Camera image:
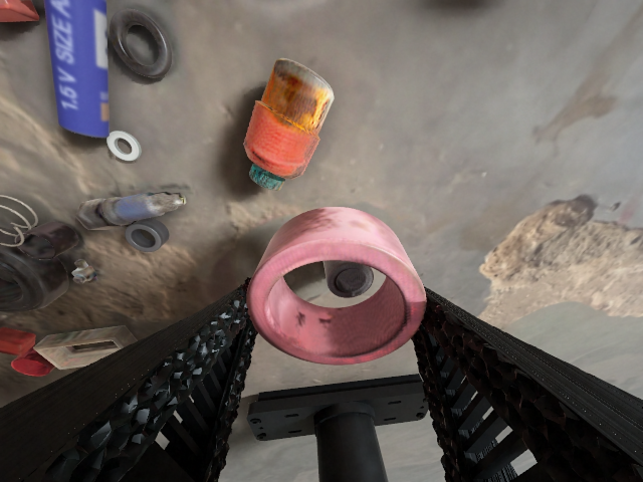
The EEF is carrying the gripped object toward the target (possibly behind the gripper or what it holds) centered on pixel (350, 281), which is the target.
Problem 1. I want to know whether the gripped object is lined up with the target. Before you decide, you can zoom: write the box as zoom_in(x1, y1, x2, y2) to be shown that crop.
zoom_in(230, 150, 460, 380)
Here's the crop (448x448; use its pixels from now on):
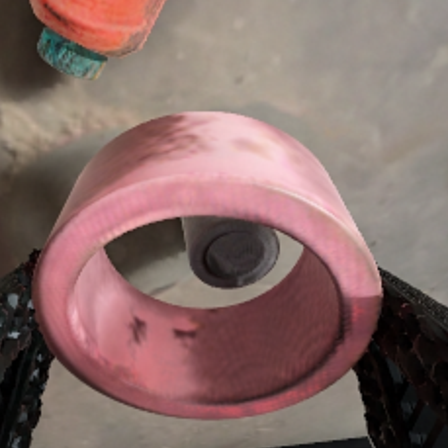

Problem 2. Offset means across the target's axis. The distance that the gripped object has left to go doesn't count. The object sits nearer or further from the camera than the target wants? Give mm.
Nearer, 17 mm.

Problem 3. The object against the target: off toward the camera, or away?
toward the camera

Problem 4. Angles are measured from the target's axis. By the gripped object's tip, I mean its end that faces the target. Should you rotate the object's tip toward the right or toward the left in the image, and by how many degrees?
Toward the left, 8°

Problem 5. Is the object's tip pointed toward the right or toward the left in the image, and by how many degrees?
Toward the right, 8°
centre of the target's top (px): (235,256)
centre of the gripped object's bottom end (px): (202,235)
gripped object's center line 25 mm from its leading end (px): (202,309)
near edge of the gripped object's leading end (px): (164,113)
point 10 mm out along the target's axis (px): (242,280)
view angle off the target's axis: 43°
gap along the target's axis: 7 mm
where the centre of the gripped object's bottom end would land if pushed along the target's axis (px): (198,219)
